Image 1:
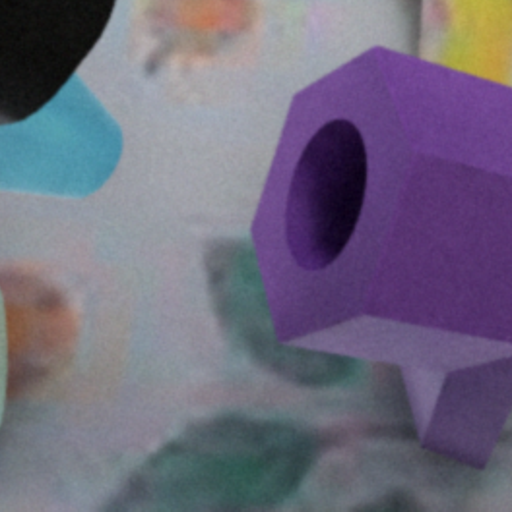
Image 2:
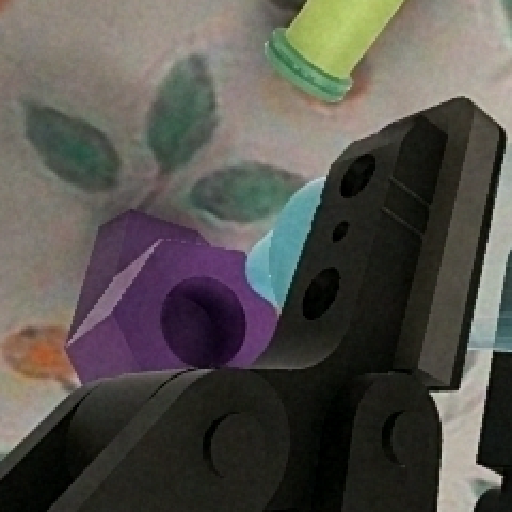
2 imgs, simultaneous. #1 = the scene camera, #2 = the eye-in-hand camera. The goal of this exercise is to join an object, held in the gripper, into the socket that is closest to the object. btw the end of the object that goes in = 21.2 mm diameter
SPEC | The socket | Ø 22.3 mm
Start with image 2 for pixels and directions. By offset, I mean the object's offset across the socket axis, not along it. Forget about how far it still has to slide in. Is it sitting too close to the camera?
Yes

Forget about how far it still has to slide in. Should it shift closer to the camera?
No

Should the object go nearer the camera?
No

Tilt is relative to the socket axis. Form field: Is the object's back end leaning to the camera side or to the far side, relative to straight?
The back end leans 8° to the camera side.

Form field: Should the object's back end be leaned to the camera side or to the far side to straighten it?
The back end should be leaned 8° to the far side.

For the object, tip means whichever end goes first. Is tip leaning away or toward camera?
away

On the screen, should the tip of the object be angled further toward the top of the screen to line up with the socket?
No

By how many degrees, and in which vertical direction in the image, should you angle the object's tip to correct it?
14° down

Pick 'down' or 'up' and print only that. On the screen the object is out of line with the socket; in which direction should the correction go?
down
